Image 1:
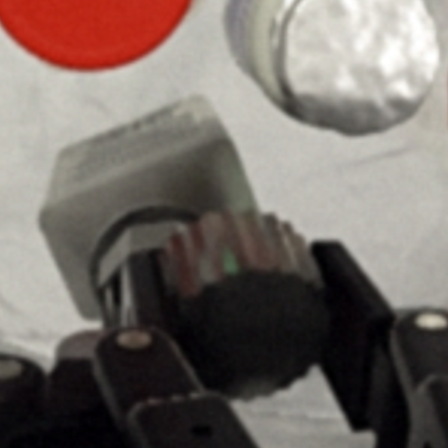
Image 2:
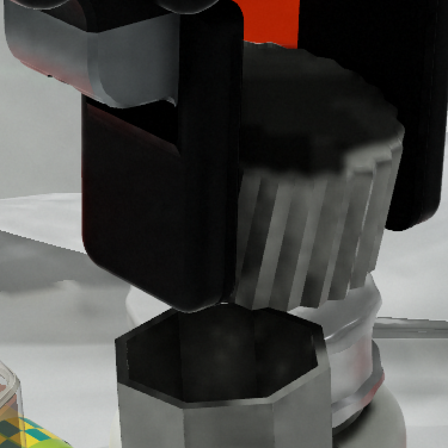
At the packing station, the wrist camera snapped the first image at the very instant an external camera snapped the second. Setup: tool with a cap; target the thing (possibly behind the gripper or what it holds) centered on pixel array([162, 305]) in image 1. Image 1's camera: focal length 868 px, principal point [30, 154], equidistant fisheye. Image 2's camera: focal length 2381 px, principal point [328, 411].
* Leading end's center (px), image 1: [231, 279]
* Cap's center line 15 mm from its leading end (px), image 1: [245, 326]
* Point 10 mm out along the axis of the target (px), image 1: [164, 326]
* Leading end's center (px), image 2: [248, 233]
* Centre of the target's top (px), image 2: [222, 353]
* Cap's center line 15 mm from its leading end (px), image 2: [269, 132]
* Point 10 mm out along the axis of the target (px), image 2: [218, 280]
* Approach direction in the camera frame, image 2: [0.02, 0.86, 0.51]
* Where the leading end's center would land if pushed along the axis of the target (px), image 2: [250, 292]
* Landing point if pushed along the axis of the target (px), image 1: [226, 263]
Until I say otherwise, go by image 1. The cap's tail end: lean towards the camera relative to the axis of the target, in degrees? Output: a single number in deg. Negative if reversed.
-14
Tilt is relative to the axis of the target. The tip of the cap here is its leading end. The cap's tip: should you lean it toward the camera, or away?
away
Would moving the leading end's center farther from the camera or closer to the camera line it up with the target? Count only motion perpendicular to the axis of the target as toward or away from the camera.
Farther
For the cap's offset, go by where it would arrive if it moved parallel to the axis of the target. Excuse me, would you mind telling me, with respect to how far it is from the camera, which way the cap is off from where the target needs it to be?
Too near the camera
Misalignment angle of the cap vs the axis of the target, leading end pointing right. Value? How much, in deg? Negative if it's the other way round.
-1
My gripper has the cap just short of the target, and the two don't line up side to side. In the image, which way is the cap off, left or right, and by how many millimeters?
Right, 15 mm
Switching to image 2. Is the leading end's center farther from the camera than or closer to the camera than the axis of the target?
Farther
